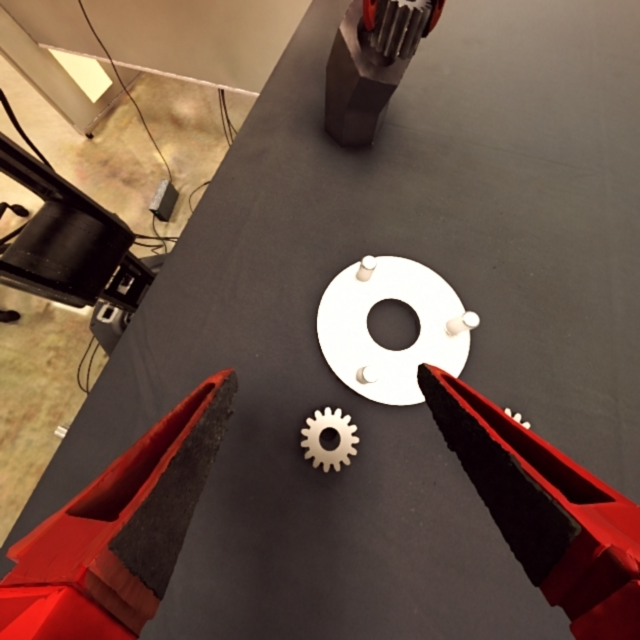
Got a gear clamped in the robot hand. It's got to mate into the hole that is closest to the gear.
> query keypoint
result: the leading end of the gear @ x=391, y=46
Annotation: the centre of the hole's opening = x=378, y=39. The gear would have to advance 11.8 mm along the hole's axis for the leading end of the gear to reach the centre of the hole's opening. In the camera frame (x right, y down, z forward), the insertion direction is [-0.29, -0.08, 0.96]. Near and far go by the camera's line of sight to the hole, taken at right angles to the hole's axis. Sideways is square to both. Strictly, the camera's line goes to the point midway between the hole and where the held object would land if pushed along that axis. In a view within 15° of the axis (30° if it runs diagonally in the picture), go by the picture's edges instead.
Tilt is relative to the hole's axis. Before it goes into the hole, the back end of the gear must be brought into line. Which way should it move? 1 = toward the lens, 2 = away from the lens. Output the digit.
1
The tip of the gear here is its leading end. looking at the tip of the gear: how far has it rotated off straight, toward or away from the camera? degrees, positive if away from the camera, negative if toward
-19°
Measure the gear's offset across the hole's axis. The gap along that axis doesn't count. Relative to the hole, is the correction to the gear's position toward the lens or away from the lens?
Away from the lens
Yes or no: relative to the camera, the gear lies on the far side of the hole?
No
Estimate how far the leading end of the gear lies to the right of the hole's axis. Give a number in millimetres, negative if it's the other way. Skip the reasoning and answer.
12.0
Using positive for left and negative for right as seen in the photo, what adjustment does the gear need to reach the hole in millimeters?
+12.0 mm
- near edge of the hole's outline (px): x=368, y=59
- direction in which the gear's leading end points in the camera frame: [-0.15, 0.33, 0.93]
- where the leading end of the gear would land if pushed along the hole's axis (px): x=383, y=60
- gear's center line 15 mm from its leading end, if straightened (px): x=402, y=25
